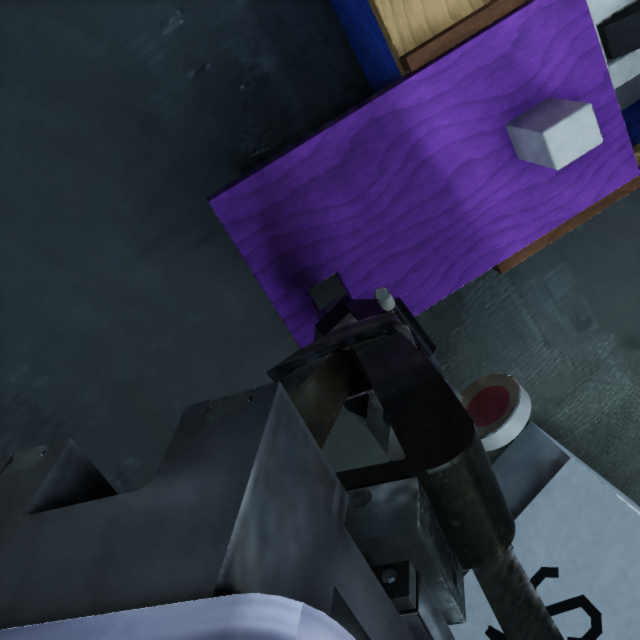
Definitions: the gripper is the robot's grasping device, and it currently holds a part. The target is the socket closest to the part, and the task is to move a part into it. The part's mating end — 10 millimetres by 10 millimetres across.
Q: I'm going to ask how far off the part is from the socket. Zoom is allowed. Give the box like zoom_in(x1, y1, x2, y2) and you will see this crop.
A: zoom_in(250, 230, 380, 360)
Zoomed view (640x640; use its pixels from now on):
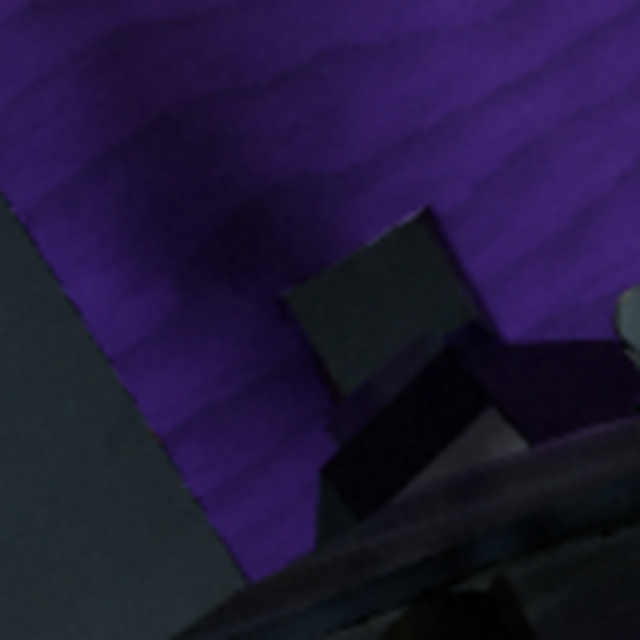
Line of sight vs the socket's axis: 25 deg
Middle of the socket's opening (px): (395, 321)
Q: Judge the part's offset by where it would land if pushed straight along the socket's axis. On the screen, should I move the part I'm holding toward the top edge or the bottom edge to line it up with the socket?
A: top
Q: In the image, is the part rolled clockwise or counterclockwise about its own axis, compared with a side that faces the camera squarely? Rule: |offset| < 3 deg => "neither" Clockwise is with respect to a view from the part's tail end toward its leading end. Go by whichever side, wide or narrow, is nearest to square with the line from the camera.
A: Counterclockwise
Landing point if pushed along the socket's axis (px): (397, 395)
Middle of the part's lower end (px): (405, 405)
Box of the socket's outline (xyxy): [282, 208, 505, 433]
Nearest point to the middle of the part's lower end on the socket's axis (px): (403, 330)
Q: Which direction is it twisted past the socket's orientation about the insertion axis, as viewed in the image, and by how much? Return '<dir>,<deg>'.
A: counterclockwise,13
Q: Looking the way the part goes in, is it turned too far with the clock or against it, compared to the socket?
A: Against it
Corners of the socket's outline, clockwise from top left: (282, 299), (429, 208), (505, 344), (362, 433)
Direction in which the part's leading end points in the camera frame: [-0.27, -0.35, 0.90]
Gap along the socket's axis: 1.9 mm
